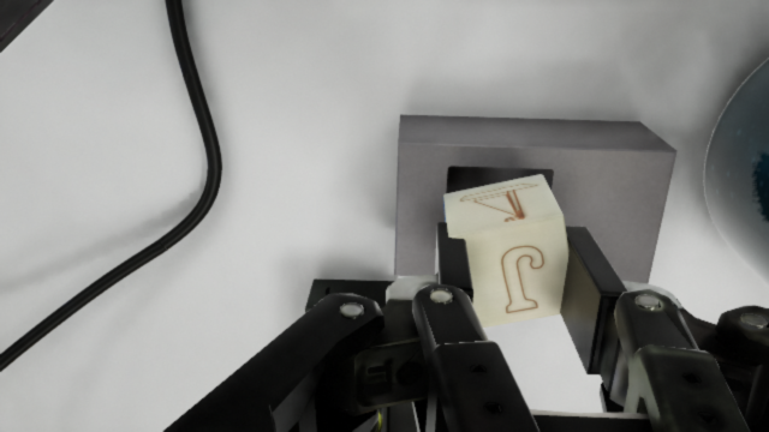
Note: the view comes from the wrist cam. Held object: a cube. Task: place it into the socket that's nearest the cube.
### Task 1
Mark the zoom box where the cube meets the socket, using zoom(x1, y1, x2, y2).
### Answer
zoom(390, 120, 610, 340)
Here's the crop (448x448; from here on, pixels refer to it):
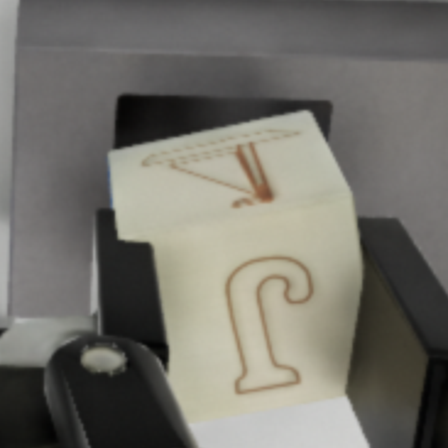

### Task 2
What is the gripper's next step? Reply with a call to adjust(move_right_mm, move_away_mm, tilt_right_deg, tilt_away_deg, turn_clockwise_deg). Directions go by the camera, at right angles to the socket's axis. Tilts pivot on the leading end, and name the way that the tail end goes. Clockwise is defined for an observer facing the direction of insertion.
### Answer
adjust(-0.1, -0.3, 1, -1, 15)

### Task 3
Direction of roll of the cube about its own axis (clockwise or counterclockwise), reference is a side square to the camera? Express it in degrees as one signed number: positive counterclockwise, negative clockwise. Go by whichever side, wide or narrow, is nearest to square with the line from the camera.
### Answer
-4.0

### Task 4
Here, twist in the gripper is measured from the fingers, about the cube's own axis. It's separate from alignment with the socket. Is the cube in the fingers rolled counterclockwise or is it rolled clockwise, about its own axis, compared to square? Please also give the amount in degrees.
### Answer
counterclockwise, 14.9 deg

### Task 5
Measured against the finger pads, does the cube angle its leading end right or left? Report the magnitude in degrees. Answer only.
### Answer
right, 0.6 deg
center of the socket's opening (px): (215, 194)
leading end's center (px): (223, 218)
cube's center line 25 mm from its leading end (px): (246, 300)
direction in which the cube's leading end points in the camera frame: [0.05, -0.42, 0.91]
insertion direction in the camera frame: [0.04, -0.40, 0.91]
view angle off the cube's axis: 26.6 deg
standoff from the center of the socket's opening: 8 mm
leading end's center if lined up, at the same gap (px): (222, 216)
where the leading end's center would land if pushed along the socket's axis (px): (216, 196)
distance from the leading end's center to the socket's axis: 0 mm
